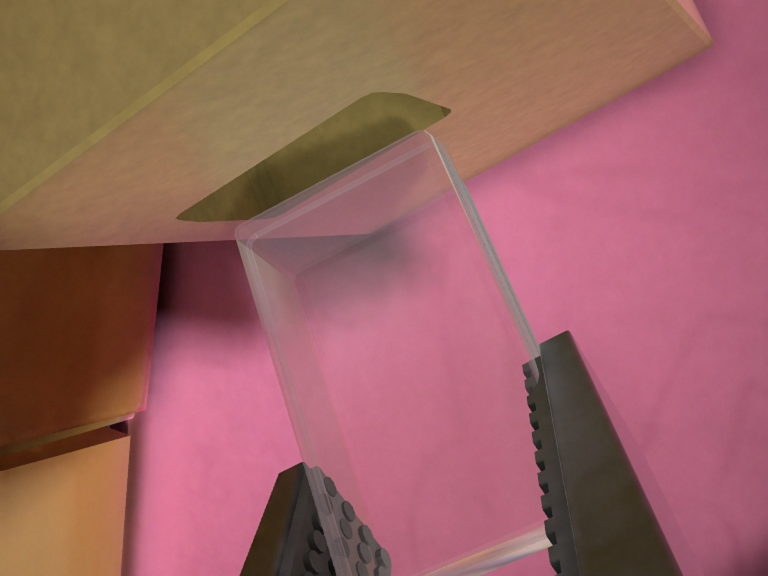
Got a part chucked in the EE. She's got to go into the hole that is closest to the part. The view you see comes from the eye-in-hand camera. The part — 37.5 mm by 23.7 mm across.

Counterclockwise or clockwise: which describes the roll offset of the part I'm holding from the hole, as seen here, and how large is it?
Clockwise, 16°.
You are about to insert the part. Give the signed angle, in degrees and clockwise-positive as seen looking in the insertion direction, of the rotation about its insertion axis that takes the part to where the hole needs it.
-16°
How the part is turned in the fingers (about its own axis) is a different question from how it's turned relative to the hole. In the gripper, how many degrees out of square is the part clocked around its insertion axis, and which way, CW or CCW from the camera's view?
5° CW
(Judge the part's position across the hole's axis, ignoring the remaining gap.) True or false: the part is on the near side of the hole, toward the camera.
False
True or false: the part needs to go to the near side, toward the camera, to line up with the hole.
True
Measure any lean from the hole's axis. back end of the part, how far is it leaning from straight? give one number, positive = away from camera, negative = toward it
-19°
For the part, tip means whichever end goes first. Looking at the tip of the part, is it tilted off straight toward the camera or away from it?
Away
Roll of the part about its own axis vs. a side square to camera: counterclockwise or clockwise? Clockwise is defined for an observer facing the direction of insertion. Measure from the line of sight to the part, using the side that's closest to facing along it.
Counterclockwise
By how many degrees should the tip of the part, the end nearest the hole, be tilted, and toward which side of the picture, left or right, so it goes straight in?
2° to the left
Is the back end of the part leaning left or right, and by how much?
Left, 2°
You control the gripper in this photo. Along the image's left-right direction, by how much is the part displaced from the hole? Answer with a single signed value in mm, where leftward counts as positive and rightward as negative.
-3 mm
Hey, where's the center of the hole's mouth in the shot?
(316, 164)
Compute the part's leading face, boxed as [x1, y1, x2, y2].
[225, 116, 466, 270]
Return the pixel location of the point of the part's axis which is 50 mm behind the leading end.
(455, 475)
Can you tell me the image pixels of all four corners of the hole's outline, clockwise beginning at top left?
(166, 222), (377, 87), (460, 108), (271, 220)
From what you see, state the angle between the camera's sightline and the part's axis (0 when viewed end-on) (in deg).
58 deg
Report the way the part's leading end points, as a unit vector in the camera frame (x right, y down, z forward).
[-0.32, -0.84, 0.44]
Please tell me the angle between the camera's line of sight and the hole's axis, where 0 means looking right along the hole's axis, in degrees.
74 deg
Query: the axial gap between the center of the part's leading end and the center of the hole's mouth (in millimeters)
5 mm
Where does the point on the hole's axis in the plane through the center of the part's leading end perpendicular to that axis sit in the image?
(327, 191)
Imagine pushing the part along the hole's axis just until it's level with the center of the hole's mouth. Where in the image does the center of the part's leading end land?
(340, 175)
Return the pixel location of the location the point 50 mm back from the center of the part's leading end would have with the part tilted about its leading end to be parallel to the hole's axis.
(468, 477)
